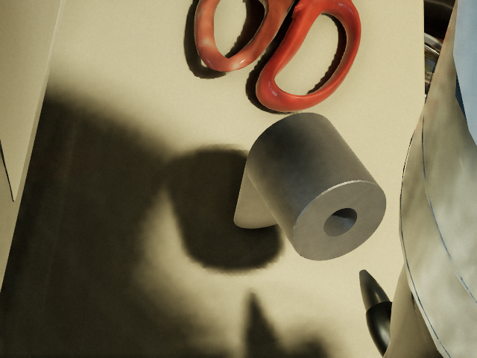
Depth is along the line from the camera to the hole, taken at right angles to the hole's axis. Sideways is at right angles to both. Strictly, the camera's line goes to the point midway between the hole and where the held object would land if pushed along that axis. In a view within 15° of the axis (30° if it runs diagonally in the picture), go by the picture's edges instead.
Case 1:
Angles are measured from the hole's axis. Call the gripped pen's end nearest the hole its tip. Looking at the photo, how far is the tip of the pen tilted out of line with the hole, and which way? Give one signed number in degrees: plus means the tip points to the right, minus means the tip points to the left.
9°
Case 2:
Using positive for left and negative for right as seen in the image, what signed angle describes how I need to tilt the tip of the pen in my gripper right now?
9°
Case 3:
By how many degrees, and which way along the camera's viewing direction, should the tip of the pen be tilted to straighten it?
6° away from the camera
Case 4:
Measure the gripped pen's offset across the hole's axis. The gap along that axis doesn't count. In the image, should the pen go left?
No
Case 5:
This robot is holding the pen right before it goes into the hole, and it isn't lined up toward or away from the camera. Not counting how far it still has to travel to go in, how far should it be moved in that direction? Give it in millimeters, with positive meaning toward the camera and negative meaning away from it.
+5.3 mm
